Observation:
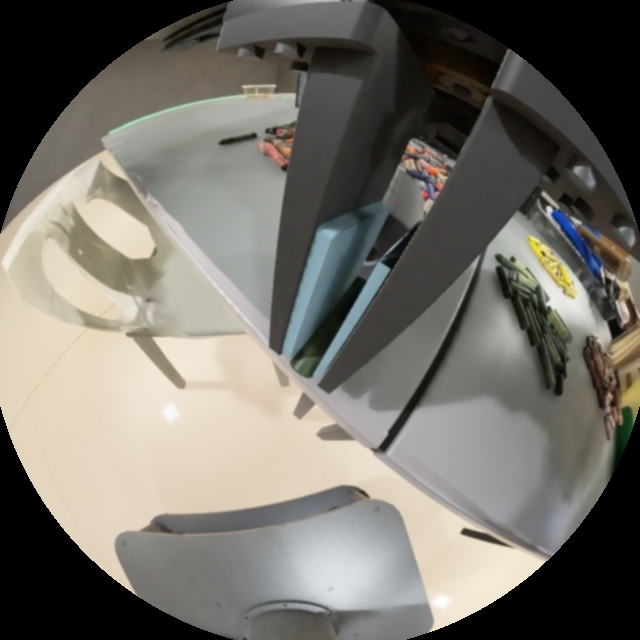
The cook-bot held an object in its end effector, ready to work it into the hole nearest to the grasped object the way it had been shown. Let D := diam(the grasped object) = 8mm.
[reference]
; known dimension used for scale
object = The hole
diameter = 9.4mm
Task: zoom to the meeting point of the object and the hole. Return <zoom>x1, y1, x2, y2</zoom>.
<zoom>300, 220, 450, 370</zoom>
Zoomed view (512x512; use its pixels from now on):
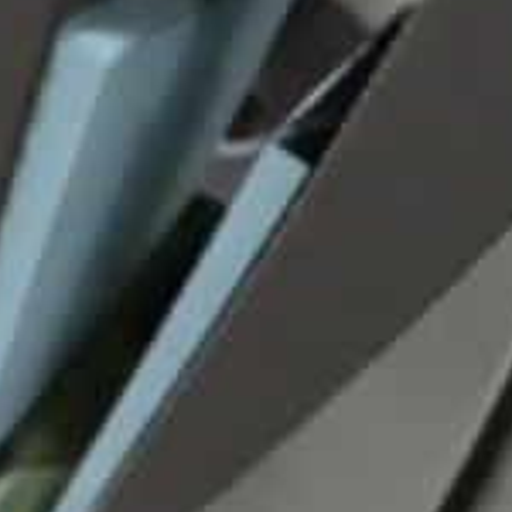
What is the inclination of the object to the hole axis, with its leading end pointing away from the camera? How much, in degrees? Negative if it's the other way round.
-20
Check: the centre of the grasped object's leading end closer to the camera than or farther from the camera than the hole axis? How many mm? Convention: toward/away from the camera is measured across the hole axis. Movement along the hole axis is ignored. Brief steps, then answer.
Leading end at (229, 213), hole at (220, 117)
Gap along the axis ≈ 8.9 mm
Pushed straight in, it lands at (250, 153)
Its miss has a component of 22.4 px farther from the camera
Scale that way ≈ 7.67 px/mm
Offset = 22.4 / 7.67 = 2.9 mm
=> farther, 2.9 mm
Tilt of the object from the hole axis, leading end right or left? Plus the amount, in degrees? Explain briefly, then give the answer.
Leading end at (229, 213)
30 mm back along its center line: (26, 479)
If it were straight, that would be at (118, 502)
The difference has a component of 97.1 px left
At about 12.91 px/mm, that's 97.1 / 12.91 = 7.5 mm
Its tail end leans asin(7.5 / 30) = 14° that way, so its leading end points right
=> right, 14 degrees
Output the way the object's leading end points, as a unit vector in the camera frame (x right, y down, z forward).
[0.61, -0.78, 0.16]
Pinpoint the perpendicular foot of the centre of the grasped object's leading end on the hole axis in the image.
(196, 176)
